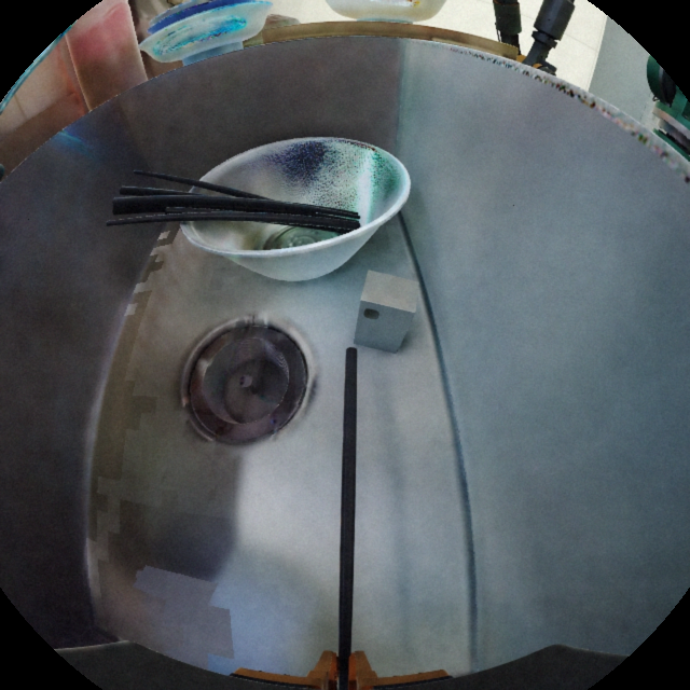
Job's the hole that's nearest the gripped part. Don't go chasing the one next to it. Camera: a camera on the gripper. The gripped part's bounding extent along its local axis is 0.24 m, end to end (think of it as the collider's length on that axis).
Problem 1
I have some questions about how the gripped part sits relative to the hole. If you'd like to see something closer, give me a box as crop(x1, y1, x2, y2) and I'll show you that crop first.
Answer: crop(290, 280, 410, 400)
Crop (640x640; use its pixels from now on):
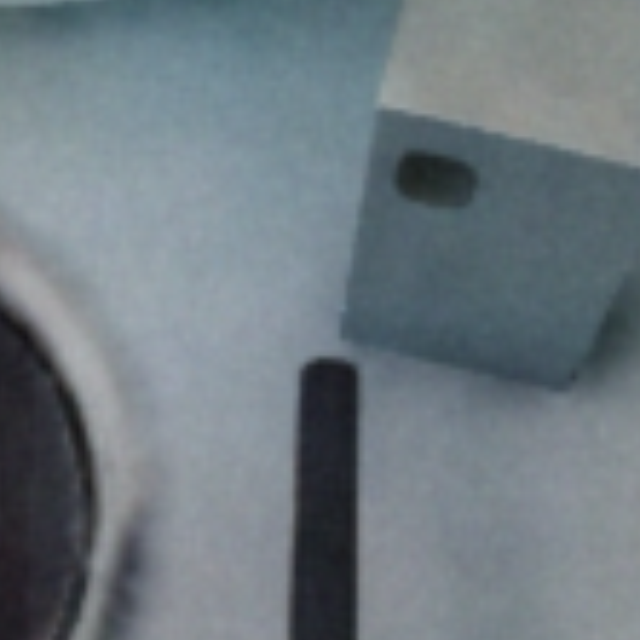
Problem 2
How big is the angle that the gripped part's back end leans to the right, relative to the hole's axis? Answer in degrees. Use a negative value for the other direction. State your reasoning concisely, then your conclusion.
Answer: Leading end at x=328, y=373
30 mm back along its center line: x=325, y=598
If it were straight, that would be at x=268, y=606
The difference has a component of 53.3 px to the right
At about 9.14 px/mm, that's 53.3 / 9.14 = 5.8 mm
Its back end leans asin(5.8 / 30) = 11° that way, so its leading end points to the left
So: 11
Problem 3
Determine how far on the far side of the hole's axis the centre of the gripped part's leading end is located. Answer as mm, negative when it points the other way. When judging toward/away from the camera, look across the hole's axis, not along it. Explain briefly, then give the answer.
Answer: Leading end at x=328, y=373, hole at x=435, y=181
Gap along the axis ≈ 27.3 mm
Pushed straight in, it lands at x=375, y=188
Its miss has a component of 21.4 px further from the camera
Scale that way ≈ 4.49 px/mm
Offset = 21.4 / 4.49 = 4.8 mm
So: 4.8
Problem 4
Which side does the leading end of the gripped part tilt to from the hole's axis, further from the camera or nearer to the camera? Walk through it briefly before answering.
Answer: If it were straight, the gripped part would be seen about 63° from end-on
It's seen about 54° from end-on
Its back end leans 63 - 54 = 9° nearer to the camera, so its leading end points further from the camera
So: Further
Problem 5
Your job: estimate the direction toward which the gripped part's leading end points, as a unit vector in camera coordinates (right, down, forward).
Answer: [0.02, -0.80, 0.60]
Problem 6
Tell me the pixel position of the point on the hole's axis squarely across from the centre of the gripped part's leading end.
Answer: x=392, y=369
